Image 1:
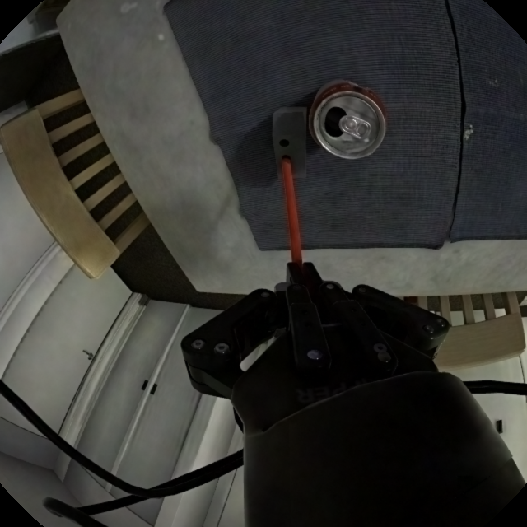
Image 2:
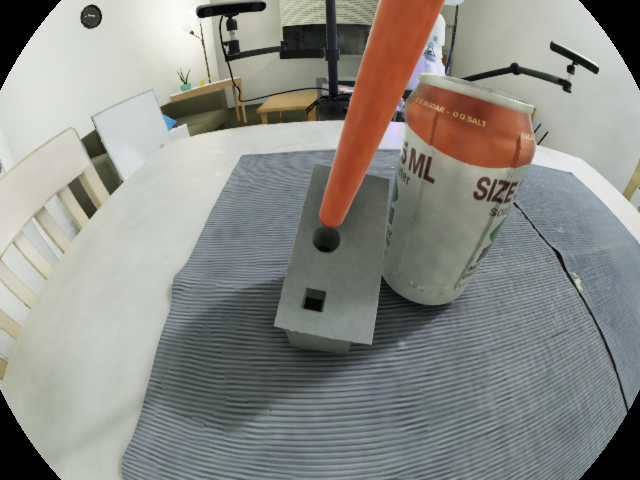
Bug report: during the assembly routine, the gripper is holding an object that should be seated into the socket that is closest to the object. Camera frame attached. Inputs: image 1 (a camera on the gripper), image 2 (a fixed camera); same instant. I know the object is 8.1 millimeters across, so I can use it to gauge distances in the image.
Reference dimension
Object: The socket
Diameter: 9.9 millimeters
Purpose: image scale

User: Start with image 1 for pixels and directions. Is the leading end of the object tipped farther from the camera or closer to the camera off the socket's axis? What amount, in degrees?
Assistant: farther, 1 deg
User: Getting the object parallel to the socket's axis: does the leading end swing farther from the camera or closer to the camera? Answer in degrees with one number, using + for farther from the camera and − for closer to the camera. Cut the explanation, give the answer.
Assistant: -1
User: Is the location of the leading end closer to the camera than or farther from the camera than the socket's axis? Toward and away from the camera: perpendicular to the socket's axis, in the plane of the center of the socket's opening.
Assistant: closer
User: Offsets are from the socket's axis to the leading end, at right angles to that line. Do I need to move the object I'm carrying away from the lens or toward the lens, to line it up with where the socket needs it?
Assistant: I need to move it away from the lens.
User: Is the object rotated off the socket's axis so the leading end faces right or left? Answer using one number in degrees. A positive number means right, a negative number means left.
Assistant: -5
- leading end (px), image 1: [285, 160]
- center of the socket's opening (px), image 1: [285, 158]
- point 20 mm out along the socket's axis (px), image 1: [286, 171]
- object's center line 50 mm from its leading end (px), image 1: [290, 198]
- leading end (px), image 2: [330, 217]
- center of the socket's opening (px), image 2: [326, 239]
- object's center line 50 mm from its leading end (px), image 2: [381, 81]
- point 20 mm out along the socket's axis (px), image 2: [331, 211]
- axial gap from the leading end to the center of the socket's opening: 0.8 cm
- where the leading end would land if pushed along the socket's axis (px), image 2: [328, 227]
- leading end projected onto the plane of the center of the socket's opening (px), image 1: [285, 155]
